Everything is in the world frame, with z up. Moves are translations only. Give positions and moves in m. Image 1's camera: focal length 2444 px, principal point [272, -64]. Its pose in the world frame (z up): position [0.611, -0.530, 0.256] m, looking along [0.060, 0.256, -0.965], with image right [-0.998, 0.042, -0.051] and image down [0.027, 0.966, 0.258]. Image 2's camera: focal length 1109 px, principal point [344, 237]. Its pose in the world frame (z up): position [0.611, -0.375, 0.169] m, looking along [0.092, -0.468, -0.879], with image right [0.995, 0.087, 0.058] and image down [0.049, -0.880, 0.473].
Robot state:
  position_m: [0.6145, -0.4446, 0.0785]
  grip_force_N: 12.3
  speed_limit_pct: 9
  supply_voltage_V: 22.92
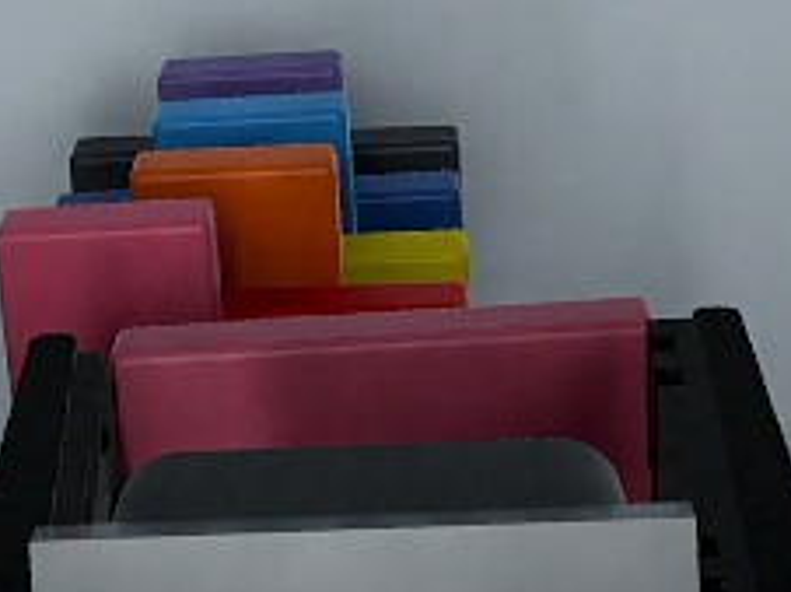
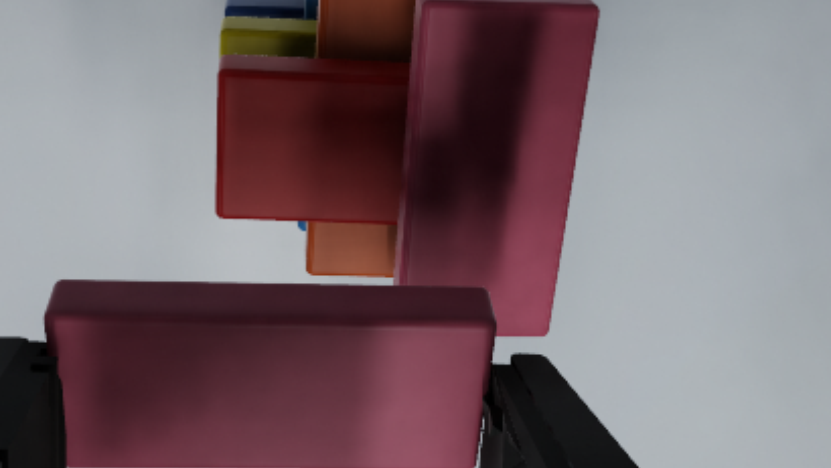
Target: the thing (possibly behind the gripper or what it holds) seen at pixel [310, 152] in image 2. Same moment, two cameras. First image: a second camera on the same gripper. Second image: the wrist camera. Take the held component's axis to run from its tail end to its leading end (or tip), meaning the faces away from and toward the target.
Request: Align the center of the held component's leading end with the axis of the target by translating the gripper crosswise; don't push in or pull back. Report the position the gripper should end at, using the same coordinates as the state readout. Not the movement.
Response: [0.6184, -0.4330, 0.0785]
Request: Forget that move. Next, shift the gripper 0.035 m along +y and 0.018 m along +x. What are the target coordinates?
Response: [0.6325, -0.4096, 0.0785]
